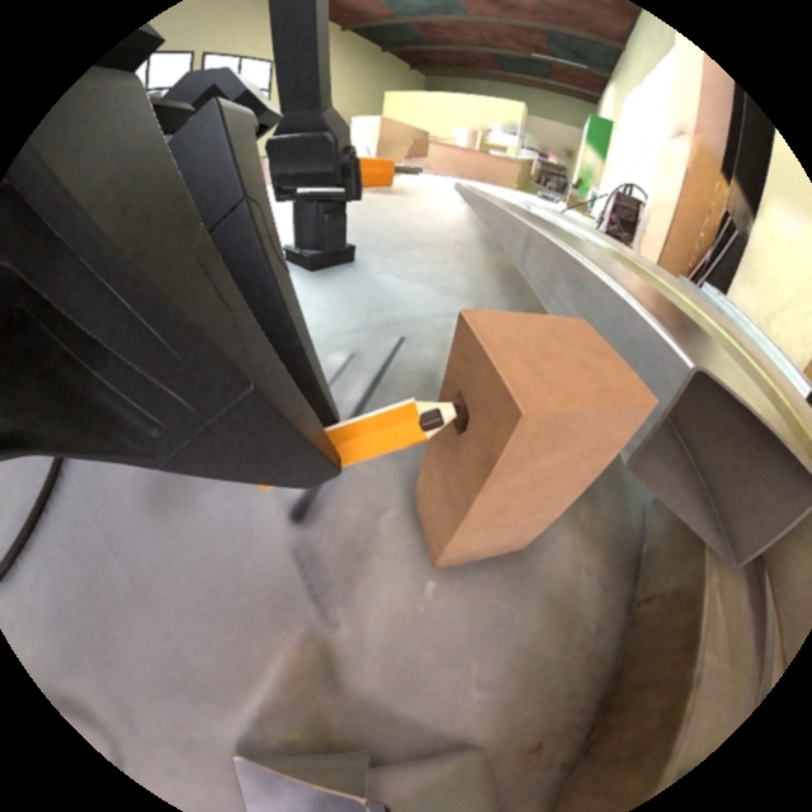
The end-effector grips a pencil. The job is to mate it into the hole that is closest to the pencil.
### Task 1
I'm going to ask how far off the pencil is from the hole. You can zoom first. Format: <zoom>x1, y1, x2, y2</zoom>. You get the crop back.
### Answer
<zoom>300, 270, 540, 510</zoom>
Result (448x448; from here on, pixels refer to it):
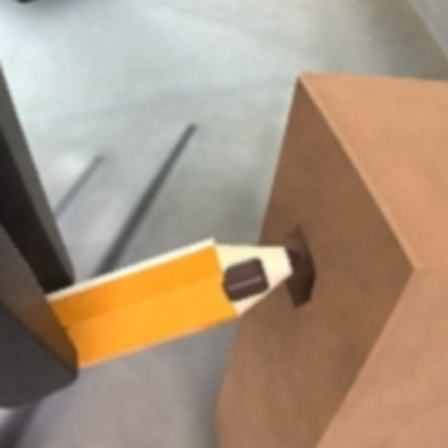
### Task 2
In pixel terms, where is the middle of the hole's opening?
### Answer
[297, 267]
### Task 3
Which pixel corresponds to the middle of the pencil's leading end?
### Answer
[307, 253]
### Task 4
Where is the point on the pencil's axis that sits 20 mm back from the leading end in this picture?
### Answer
[148, 307]
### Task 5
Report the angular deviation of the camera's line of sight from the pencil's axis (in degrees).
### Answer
85 degrees
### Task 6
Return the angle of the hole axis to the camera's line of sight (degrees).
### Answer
68 degrees
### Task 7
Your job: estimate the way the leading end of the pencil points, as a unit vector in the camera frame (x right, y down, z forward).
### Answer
[0.94, -0.32, -0.09]
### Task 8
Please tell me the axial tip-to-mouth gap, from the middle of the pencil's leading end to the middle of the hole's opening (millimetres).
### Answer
2 mm
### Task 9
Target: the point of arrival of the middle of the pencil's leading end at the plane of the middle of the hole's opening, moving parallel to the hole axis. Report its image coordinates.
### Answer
[324, 252]
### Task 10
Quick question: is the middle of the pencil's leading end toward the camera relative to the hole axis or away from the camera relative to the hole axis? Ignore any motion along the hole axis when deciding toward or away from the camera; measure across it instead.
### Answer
Toward
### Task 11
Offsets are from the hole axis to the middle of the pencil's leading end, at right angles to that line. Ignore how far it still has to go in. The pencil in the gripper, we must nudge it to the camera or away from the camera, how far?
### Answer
Away from the camera, 9 mm.
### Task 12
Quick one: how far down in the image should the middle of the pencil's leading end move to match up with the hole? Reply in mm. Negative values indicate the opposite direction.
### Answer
+2
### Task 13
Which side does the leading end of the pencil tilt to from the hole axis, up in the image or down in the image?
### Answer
Up
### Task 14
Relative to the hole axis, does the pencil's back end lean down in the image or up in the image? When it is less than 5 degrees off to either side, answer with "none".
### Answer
Down
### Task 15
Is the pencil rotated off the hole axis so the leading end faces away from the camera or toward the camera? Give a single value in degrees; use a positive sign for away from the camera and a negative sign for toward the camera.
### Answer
-18
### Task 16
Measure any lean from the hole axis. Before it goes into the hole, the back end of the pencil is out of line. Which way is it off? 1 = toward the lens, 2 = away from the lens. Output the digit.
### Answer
2
